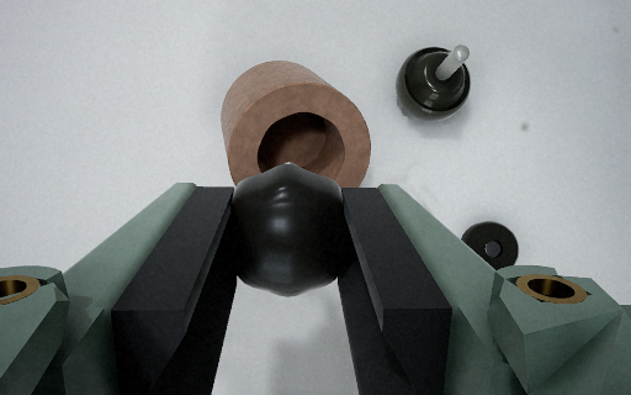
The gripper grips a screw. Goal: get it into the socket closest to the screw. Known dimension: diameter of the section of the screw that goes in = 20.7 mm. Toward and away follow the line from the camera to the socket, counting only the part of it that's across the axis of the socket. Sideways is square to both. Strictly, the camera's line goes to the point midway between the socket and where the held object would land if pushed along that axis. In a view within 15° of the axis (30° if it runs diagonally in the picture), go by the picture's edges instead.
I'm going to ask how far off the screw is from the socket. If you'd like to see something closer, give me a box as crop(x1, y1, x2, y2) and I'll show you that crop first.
crop(230, 80, 460, 310)
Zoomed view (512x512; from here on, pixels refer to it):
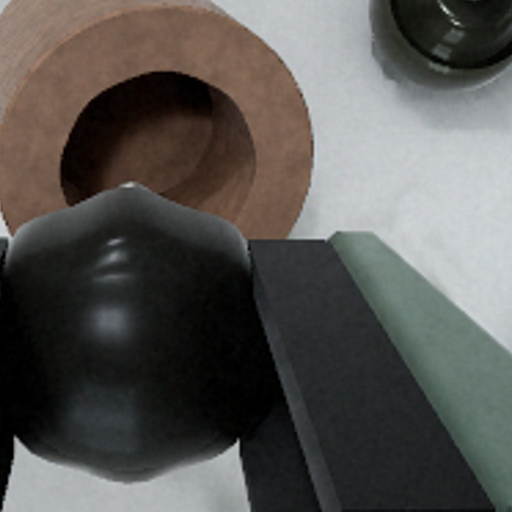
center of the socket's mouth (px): [159, 169]
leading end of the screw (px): [131, 205]
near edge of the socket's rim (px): [112, 83]
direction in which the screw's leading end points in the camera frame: [-0.04, -0.48, 0.88]
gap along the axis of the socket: 6.6 mm
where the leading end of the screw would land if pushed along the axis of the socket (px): [121, 186]
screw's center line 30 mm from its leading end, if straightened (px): [189, 321]
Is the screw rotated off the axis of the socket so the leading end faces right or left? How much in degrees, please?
right, 12°
